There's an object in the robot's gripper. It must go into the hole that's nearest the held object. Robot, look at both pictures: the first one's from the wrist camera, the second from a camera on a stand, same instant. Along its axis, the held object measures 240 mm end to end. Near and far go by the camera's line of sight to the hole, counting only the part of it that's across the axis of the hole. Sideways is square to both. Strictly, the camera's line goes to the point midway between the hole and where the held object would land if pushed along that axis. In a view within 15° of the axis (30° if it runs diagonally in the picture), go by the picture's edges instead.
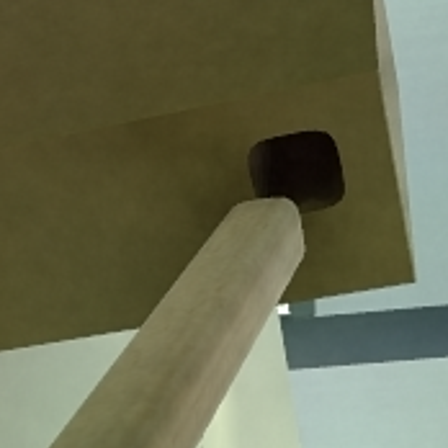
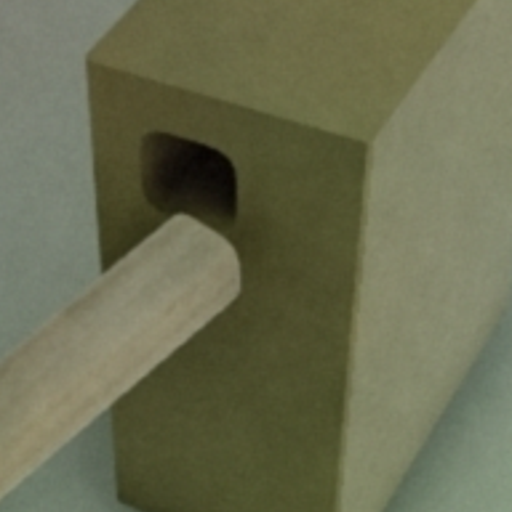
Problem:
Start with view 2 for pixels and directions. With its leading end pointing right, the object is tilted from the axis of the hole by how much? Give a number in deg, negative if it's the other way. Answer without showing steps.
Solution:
11
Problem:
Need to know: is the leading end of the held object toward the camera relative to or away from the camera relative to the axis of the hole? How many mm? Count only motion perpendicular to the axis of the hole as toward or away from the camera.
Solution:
1.4 mm away
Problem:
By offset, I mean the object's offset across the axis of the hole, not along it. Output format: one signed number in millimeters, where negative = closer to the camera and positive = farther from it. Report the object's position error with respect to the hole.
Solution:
1.4
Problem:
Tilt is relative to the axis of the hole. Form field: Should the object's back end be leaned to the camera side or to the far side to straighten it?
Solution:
The back end should be leaned 13° to the camera side.
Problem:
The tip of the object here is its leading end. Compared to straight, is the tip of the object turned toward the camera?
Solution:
Yes
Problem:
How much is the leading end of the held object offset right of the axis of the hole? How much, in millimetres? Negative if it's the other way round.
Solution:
5.5
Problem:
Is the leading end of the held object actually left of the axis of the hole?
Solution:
no
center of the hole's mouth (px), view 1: (296, 174)
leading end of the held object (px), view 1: (268, 231)
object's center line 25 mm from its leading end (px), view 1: (212, 316)
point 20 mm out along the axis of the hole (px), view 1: (293, 280)
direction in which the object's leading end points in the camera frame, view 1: [0.29, -0.43, 0.86]
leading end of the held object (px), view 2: (210, 252)
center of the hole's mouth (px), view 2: (187, 181)
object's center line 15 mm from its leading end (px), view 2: (88, 355)
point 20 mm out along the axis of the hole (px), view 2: (70, 324)
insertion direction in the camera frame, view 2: [0.55, -0.66, 0.51]
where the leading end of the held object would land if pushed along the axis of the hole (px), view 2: (229, 228)
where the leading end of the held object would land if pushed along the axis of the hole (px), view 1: (269, 214)
